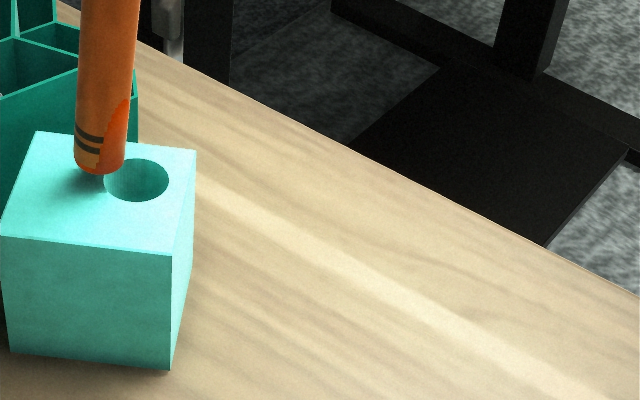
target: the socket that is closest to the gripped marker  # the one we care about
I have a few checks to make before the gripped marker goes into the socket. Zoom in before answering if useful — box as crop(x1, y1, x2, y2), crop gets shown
crop(0, 0, 290, 290)
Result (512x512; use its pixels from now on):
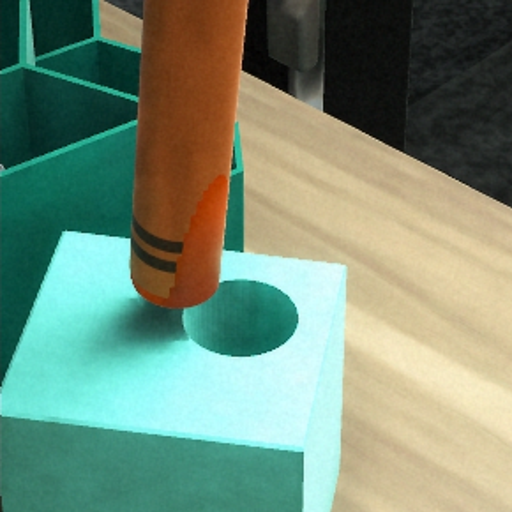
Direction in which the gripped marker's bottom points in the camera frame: [-0.20, 0.68, 0.71]

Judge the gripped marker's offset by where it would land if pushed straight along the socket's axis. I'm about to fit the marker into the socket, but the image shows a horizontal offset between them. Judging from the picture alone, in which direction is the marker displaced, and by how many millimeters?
Left, 10.5 mm.

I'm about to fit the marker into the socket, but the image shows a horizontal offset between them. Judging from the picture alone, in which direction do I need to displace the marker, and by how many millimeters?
Right, 10.5 mm.

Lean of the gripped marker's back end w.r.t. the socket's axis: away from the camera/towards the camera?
Towards

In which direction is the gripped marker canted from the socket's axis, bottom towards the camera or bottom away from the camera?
Away

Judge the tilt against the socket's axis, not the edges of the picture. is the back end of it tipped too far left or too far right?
right
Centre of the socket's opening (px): [240, 317]
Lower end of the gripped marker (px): [175, 279]
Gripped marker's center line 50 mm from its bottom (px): [193, 38]
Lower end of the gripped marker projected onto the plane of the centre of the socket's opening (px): [176, 313]
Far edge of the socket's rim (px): [239, 279]
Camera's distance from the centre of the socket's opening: 33.2 cm
